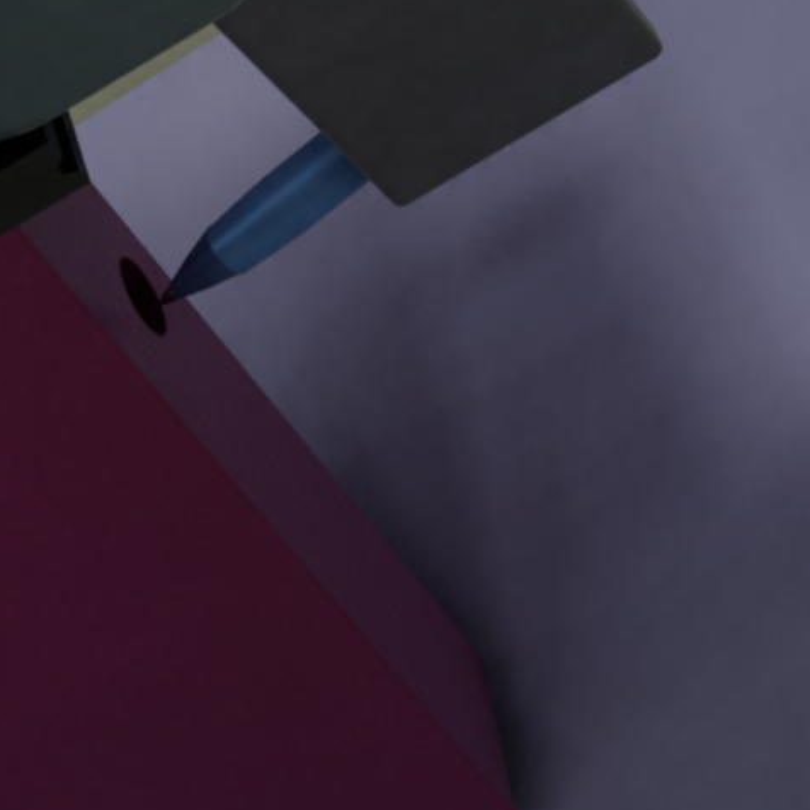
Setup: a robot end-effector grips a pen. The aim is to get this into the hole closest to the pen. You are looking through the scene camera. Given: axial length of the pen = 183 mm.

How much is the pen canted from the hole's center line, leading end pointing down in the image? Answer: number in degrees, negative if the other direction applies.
10.3

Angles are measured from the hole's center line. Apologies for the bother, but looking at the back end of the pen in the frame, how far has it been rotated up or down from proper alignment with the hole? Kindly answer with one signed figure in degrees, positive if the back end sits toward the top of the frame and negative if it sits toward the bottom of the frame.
+10.3°

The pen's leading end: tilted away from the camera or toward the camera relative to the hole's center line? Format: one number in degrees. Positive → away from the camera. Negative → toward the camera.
6.7

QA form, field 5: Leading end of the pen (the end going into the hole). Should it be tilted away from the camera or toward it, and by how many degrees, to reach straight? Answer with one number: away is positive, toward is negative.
-6.7°

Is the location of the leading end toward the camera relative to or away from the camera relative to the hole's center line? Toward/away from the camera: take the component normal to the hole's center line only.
toward

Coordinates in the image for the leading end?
[160, 303]

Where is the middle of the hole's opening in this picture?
[143, 296]

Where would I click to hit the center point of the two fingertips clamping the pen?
[497, 54]

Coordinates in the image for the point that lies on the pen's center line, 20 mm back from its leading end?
[308, 183]

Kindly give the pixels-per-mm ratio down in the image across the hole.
9.9

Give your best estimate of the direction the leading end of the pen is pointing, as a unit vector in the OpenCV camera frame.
[-0.76, 0.61, 0.22]

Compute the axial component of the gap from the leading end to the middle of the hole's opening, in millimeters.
2.6 mm

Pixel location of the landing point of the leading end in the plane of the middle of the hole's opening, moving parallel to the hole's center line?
[138, 315]

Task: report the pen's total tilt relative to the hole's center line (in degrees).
12.3°
